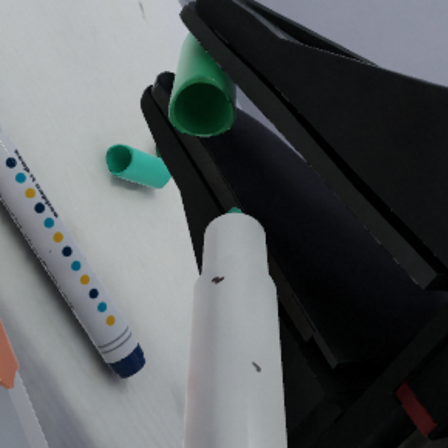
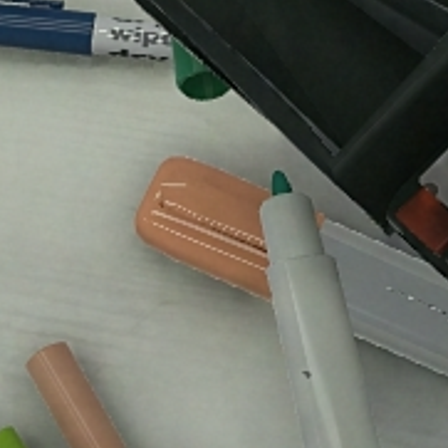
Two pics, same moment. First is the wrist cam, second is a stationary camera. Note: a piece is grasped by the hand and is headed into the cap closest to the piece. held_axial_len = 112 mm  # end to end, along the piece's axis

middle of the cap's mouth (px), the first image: (202, 109)
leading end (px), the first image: (234, 209)
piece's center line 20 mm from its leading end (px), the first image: (235, 295)
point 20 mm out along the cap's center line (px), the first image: (196, 163)
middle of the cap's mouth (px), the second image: (207, 85)
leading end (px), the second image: (277, 170)
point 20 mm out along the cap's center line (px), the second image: (218, 180)
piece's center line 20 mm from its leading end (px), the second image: (301, 275)
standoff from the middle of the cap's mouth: 19.4 mm
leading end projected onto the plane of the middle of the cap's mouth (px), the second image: (263, 78)
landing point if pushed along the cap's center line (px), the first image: (235, 153)
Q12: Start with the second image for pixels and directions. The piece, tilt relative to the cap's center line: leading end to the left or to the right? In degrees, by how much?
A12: 4° left
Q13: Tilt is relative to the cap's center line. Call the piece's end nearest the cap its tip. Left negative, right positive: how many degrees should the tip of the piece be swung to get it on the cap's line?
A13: 4°
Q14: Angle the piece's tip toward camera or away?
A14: away
